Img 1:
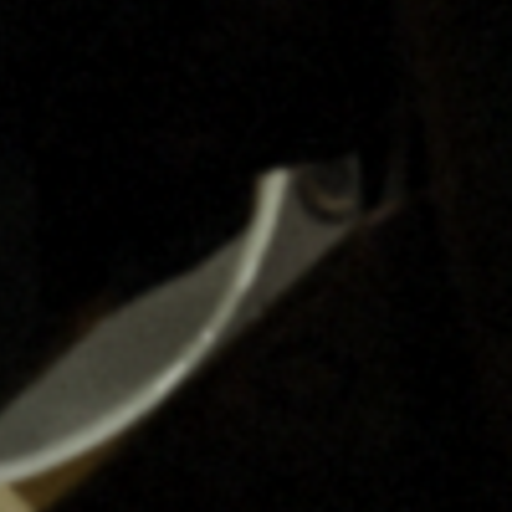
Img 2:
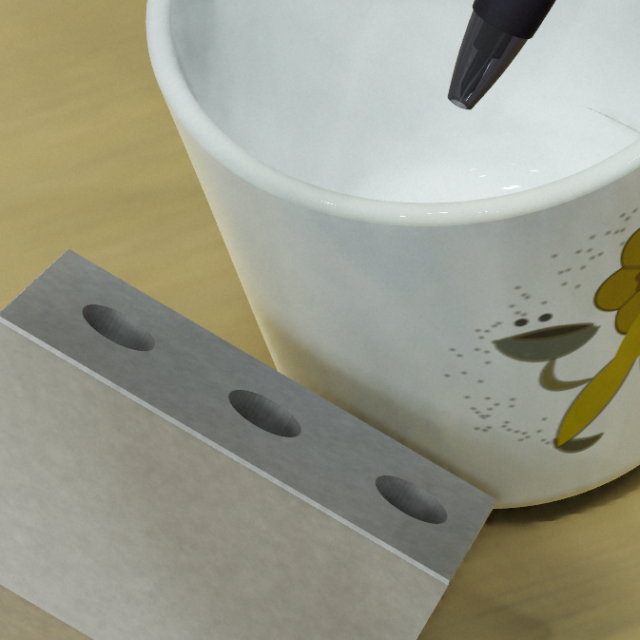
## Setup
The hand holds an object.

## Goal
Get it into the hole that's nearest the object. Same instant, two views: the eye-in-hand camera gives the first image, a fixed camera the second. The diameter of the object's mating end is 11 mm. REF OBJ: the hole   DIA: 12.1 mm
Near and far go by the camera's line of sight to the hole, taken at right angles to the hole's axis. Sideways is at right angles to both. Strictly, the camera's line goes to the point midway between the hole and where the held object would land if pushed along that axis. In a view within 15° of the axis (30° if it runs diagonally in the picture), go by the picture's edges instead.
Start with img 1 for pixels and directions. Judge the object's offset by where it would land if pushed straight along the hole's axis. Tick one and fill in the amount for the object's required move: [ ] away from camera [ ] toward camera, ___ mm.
Toward camera, 2.2 mm
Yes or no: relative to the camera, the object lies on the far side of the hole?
Yes
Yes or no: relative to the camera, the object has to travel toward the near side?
Yes
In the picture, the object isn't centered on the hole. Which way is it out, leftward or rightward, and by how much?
Leftward, 2.9 mm
